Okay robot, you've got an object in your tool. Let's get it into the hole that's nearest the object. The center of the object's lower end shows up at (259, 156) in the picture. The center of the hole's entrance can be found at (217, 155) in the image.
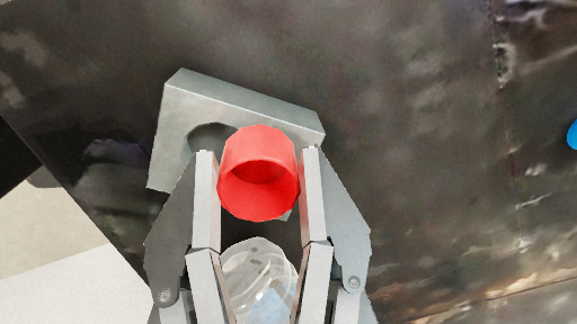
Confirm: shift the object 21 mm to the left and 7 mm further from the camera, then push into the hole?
No. Swing the object's rear end 3.6 degrees nearer to the camera, pivoting on its leading end. Then make that move, and guide it straight in.

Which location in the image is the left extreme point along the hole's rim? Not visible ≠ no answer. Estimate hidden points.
(179, 150)

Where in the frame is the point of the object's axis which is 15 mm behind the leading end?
(259, 173)

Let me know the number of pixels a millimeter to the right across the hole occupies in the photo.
2.0

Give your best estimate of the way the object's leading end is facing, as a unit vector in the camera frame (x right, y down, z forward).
[-0.08, -0.54, 0.84]

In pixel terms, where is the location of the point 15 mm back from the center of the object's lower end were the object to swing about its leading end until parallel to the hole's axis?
(258, 171)

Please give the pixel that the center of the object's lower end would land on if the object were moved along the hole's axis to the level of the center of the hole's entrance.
(259, 149)

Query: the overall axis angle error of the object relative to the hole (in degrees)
3.9
